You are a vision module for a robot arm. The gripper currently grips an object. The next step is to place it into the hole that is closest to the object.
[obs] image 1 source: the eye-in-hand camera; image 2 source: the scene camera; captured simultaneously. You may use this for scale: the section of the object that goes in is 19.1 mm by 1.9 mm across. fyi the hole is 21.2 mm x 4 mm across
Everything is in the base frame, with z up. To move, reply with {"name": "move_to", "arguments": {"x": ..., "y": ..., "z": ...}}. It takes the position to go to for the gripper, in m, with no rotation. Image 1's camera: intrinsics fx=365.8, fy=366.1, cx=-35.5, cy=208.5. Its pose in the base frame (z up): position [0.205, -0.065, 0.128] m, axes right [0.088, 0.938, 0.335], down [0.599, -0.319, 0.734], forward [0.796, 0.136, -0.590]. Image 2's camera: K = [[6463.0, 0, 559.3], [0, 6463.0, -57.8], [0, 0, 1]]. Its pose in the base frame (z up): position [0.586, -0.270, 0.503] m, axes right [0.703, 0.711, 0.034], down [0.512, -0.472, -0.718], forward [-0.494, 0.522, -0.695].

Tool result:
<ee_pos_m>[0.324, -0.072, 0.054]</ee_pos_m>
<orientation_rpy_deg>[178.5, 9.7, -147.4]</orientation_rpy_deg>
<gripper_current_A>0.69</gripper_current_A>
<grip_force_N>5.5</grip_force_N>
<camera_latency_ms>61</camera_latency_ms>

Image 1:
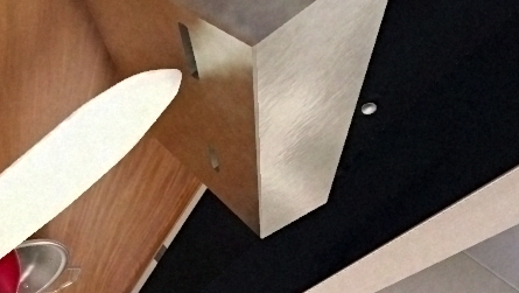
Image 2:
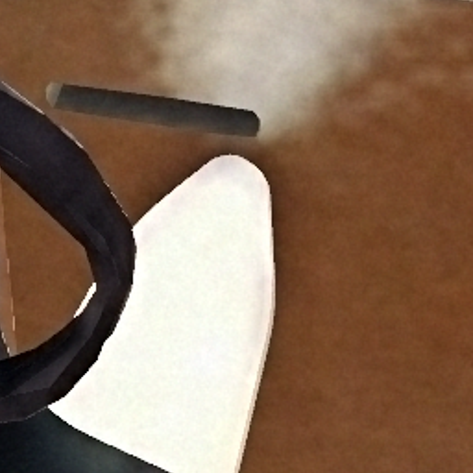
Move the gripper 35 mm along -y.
{"name": "move_to", "arguments": {"x": 0.324, "y": -0.107, "z": 0.054}}
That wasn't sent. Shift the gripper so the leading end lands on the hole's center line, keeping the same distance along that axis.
{"name": "move_to", "arguments": {"x": 0.317, "y": -0.076, "z": 0.057}}
